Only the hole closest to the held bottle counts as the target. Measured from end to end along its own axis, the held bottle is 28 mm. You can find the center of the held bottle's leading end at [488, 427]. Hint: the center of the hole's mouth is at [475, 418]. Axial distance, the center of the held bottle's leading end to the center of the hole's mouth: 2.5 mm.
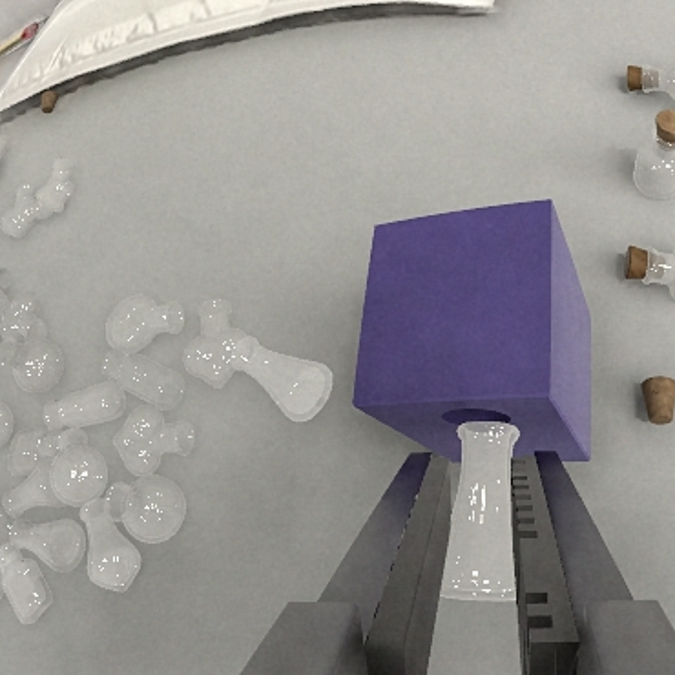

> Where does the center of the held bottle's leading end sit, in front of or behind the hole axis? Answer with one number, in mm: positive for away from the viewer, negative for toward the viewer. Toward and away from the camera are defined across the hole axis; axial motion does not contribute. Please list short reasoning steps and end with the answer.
Leading end at [488, 427], hole at [475, 418]
Gap along the axis ≈ 2.5 mm
Pushed straight in, it lands at [489, 412]
Its miss has a component of 6.4 px toward the viewer
Scale that way ≈ 1.58 px/mm
Offset = 6.4 / 1.58 = 4.1 mm
Answer: -4.1
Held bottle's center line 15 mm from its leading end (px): [484, 517]
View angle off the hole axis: 75 deg
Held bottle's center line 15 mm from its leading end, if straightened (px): [484, 516]
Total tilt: 0 deg
